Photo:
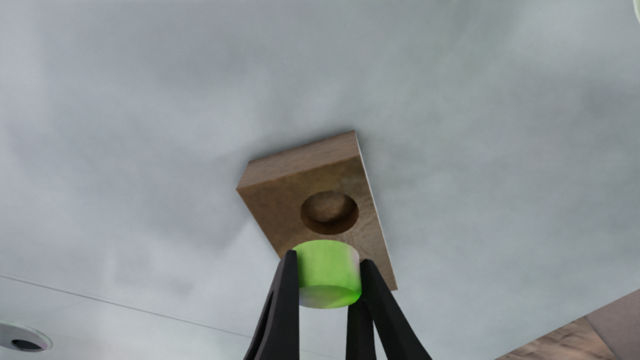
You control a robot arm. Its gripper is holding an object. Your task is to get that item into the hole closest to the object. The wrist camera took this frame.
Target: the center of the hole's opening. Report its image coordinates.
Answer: [329, 214]
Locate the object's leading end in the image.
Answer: [323, 257]
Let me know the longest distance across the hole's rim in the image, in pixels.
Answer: 59
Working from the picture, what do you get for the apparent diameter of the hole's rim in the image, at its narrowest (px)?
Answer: 44
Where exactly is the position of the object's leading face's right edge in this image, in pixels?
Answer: [358, 257]
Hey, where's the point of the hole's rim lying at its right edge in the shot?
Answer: [359, 214]
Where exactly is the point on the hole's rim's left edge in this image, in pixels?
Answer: [299, 214]
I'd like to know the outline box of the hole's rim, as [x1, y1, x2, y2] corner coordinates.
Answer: [299, 190, 358, 235]
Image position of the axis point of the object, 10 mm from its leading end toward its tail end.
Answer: [323, 280]
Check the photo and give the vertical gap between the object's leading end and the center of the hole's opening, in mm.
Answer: 28
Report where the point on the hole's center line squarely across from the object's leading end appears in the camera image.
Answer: [330, 257]
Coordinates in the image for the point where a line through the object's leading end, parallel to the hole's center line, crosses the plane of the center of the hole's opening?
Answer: [324, 214]
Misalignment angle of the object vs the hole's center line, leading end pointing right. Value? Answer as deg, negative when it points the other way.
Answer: 0
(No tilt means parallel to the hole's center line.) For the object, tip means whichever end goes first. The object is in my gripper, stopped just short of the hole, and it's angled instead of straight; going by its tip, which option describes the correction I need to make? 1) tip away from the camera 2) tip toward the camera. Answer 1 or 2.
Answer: 1
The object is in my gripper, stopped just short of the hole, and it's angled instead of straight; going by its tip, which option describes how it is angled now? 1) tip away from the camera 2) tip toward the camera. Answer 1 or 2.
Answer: 2
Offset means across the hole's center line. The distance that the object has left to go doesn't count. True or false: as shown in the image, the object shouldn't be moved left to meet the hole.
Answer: True
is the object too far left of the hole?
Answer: yes
